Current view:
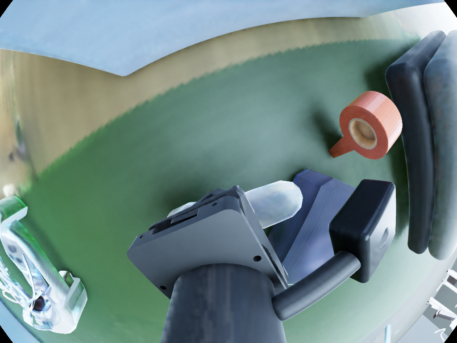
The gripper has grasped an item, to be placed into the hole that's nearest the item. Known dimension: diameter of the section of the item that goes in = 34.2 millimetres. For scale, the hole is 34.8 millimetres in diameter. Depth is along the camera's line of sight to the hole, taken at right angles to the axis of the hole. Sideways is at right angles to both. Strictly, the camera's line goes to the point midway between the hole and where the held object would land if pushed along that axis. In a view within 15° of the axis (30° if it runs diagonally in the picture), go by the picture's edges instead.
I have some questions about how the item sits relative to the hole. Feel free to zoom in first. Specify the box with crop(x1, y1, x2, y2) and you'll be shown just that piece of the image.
crop(210, 70, 390, 250)
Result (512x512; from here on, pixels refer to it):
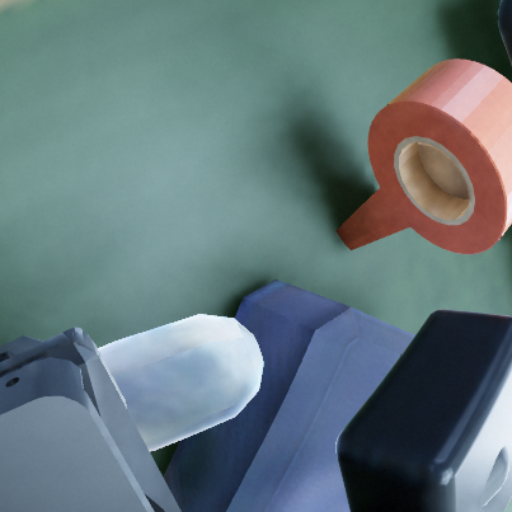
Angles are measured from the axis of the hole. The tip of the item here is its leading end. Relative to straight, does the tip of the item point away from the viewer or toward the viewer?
toward
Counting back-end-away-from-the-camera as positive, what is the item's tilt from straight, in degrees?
8.5 degrees
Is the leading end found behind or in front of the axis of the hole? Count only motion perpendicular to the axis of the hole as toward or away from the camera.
In front
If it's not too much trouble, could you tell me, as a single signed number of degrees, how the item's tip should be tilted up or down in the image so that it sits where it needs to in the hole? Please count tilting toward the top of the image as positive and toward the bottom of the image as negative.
+19.0°
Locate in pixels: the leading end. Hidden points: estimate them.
[258, 349]
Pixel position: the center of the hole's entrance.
[433, 182]
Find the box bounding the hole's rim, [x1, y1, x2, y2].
[398, 142, 469, 220]
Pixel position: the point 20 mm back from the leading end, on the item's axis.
[199, 371]
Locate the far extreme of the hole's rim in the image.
[414, 201]
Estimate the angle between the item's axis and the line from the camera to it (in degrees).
83.6°
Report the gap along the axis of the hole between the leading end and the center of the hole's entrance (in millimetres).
101.3 mm
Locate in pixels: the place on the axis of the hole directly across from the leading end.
[253, 350]
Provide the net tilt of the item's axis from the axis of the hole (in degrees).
20.7°
